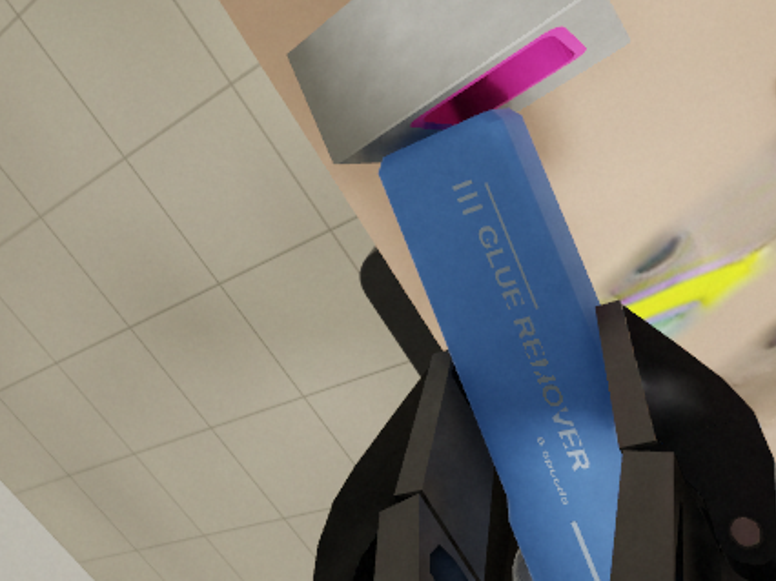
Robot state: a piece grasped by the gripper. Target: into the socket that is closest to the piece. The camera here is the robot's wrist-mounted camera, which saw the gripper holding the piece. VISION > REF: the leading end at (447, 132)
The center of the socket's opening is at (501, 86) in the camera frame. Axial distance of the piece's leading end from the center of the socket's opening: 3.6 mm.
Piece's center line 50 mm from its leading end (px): (522, 315)
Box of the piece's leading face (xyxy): [373, 106, 516, 161]
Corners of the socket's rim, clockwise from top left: (417, 121), (550, 32), (577, 55), (465, 126)
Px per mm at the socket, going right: 4.0
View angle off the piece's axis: 85 degrees
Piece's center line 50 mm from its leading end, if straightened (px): (539, 317)
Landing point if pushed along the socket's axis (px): (441, 120)
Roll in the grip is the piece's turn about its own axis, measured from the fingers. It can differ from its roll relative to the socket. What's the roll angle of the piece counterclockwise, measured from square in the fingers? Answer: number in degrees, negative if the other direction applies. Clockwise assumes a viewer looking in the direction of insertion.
5
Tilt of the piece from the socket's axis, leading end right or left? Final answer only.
Right
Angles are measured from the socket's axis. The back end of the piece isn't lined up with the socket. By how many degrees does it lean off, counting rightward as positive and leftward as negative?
-5°
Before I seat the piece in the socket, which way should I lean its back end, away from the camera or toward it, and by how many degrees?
Toward the camera, by 10 degrees.
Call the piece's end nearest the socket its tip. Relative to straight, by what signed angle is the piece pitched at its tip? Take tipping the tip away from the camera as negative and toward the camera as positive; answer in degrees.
+10°
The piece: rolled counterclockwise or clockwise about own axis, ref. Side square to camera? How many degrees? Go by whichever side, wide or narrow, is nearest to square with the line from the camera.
Counterclockwise, 22 degrees
